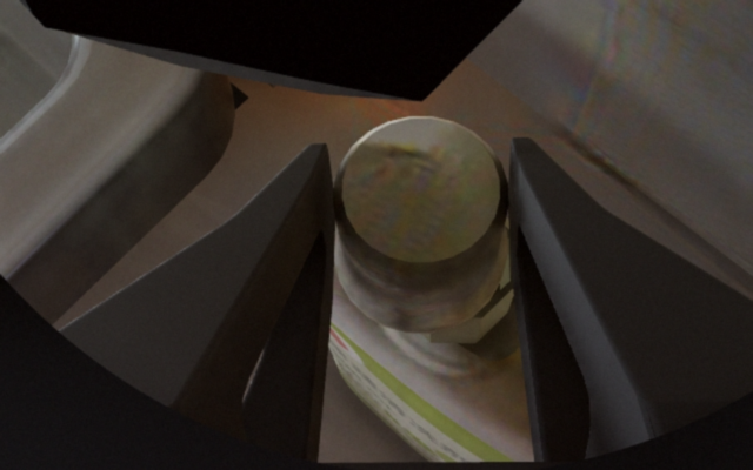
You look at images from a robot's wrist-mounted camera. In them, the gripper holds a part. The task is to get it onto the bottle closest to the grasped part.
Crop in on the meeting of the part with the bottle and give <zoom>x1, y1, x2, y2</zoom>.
<zoom>230, 110, 580, 460</zoom>
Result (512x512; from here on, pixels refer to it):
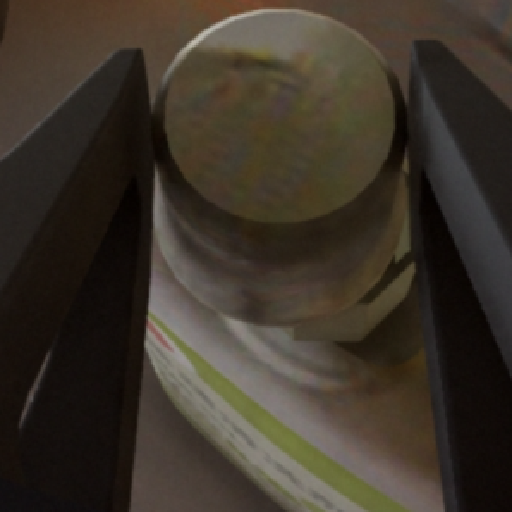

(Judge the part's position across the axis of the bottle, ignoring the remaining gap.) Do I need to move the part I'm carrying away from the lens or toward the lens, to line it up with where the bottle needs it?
I need to move it away from the lens.

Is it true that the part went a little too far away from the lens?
No

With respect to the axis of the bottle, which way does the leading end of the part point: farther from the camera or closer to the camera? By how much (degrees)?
Closer, 1°
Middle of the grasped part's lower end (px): (277, 205)
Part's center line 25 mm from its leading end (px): (279, 120)
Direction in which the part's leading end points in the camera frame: [0.04, 0.36, 0.93]
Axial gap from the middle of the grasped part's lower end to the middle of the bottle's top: 12.7 mm
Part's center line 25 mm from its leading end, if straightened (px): (276, 122)
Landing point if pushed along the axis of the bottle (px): (278, 237)
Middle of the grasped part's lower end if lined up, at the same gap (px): (335, 184)
